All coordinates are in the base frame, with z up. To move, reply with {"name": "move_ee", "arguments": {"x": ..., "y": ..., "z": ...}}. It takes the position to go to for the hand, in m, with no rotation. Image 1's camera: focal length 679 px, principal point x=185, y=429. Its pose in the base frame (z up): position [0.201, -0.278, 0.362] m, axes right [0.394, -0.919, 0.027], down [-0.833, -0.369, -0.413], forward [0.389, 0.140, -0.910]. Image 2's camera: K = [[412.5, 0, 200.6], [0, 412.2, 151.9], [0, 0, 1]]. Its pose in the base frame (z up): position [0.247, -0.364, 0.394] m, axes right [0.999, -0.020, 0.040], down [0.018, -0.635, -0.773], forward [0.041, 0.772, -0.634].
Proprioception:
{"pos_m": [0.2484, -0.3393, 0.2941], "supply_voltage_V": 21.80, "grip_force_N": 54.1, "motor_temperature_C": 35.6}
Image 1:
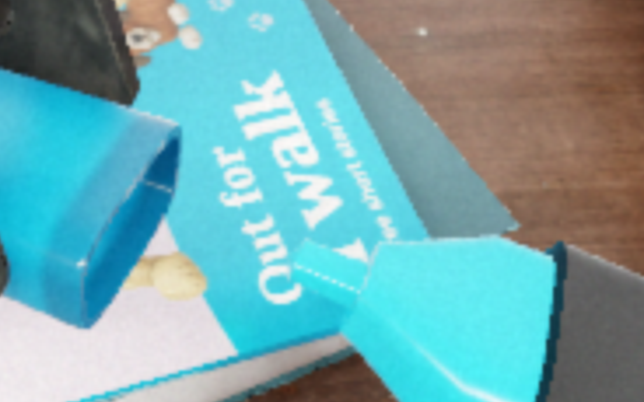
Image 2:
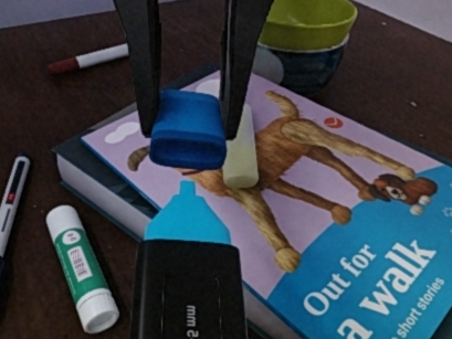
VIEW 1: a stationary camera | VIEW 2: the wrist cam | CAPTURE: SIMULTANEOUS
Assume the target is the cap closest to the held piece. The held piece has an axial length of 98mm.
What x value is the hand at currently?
0.2484
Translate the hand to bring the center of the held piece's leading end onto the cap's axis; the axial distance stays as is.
{"name": "move_ee", "arguments": {"x": 0.2486, "y": -0.3392, "z": 0.2897}}
